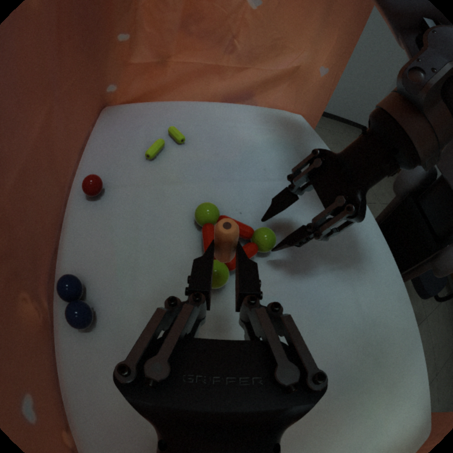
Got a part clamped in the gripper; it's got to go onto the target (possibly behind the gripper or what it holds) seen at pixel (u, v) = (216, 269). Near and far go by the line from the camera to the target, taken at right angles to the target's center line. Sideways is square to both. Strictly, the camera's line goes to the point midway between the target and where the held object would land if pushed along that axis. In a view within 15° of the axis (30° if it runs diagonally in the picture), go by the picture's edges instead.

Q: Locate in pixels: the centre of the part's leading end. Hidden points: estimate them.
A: (223, 266)

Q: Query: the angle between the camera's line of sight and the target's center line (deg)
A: 22

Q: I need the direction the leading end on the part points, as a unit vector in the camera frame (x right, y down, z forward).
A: [-0.05, 0.53, 0.84]

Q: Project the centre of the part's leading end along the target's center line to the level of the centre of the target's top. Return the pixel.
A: (219, 273)

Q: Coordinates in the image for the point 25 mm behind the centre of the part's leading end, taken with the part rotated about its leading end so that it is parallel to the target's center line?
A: (228, 257)

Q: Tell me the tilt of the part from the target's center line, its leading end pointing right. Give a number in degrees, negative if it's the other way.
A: 8

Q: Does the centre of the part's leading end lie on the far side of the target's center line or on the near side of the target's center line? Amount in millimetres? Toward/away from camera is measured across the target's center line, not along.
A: 3.0 mm to the near side

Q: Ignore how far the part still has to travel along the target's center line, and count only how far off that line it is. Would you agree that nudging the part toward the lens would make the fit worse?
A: Yes
